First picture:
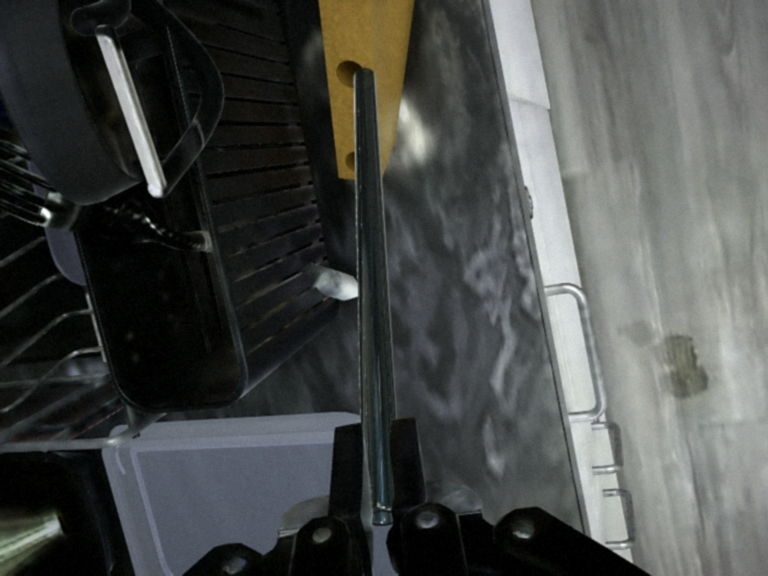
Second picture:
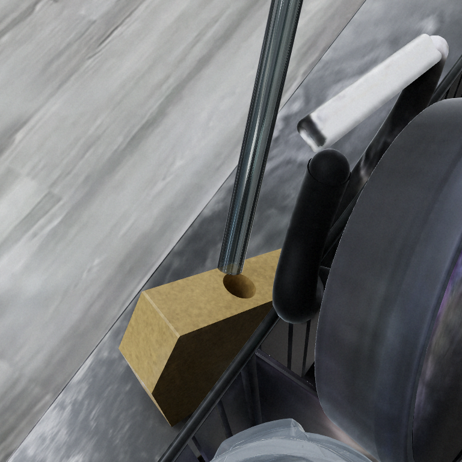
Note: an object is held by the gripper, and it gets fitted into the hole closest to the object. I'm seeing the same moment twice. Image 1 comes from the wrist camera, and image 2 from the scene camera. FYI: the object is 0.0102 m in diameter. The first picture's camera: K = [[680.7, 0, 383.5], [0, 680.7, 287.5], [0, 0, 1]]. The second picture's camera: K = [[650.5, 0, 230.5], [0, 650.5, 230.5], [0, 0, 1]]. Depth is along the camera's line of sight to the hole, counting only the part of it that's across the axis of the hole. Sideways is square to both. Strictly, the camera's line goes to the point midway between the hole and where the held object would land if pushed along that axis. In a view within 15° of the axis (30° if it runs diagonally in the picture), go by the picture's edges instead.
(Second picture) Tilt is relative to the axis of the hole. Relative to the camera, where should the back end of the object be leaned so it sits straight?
Toward the camera
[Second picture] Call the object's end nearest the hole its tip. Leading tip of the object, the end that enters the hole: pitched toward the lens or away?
Toward the lens
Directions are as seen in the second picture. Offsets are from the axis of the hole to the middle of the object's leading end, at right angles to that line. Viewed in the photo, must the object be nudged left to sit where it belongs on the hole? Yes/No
No
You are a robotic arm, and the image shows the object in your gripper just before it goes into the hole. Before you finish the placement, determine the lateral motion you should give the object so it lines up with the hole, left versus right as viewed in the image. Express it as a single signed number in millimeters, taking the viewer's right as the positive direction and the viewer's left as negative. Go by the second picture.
+6.5 mm
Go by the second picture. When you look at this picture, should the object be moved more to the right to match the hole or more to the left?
right
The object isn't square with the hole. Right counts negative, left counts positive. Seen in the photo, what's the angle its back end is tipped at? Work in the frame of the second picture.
13°
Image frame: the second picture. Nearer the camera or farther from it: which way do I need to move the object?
Nearer the camera.
